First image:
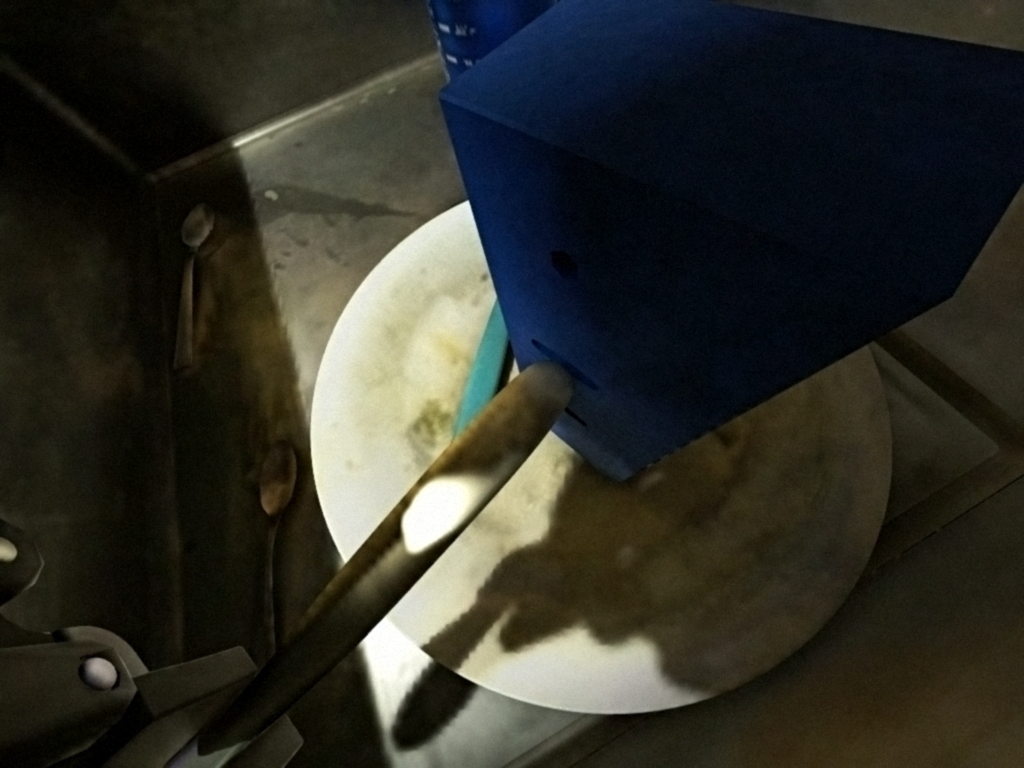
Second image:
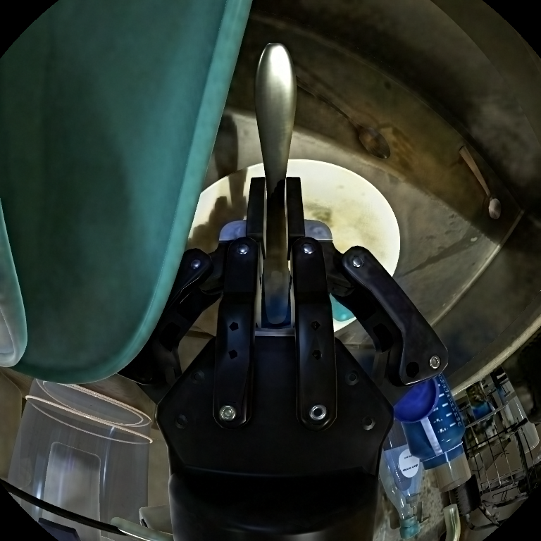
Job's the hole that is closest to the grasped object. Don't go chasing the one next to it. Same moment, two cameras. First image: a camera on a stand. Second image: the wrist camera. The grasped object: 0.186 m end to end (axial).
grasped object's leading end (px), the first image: (563, 366)
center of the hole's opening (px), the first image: (563, 364)
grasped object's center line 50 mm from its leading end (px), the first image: (421, 522)
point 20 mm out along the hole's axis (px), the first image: (509, 422)
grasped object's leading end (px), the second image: (276, 323)
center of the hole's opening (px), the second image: (277, 324)
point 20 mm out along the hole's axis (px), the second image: (277, 308)
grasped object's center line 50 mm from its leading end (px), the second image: (276, 274)
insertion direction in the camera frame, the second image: [0.02, 0.75, 0.66]
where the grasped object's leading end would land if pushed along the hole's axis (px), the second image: (276, 324)
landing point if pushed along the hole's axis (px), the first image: (564, 365)
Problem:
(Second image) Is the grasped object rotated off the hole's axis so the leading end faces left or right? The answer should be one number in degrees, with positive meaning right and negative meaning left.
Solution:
0
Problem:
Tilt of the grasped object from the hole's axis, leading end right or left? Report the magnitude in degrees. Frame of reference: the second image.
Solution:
0°
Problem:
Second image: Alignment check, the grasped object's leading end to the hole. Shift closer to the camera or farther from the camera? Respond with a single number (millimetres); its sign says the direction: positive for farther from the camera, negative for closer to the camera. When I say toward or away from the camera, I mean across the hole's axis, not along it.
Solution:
0
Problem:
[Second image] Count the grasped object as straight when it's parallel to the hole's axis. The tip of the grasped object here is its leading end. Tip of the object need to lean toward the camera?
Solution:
No
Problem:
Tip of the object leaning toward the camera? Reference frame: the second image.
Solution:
Yes
